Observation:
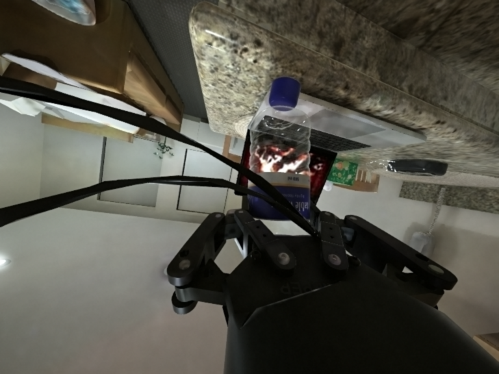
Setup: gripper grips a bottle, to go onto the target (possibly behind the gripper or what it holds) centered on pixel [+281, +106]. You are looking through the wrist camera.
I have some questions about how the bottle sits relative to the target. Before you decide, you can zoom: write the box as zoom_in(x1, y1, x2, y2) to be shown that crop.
zoom_in(210, 70, 330, 190)
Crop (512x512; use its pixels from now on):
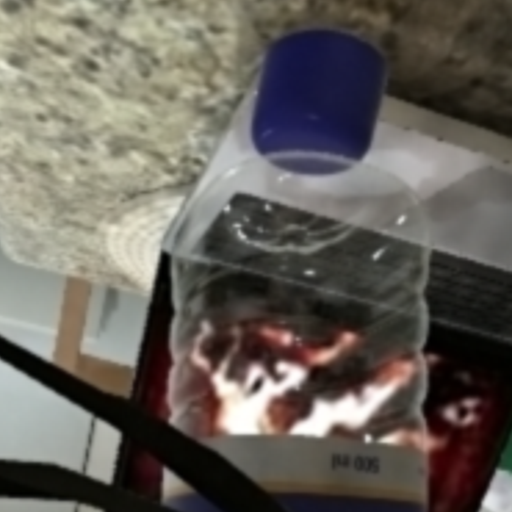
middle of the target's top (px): (306, 154)

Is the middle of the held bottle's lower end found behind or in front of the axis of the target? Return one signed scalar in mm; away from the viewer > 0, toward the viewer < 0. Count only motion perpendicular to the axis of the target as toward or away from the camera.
+5

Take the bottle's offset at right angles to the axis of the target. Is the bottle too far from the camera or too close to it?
Too far from the camera, by 5 mm.
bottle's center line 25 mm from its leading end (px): (292, 302)
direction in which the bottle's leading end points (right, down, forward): [0.04, -1.00, 0.08]

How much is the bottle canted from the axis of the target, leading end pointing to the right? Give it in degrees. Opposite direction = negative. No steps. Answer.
-10

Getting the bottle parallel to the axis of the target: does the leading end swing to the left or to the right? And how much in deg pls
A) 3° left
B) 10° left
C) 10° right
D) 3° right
C
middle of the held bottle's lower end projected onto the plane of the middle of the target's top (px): (304, 164)
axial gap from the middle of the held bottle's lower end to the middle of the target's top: 12 mm
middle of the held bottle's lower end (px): (294, 210)

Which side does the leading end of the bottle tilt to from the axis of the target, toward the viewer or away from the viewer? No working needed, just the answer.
away
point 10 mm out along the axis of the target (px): (297, 194)
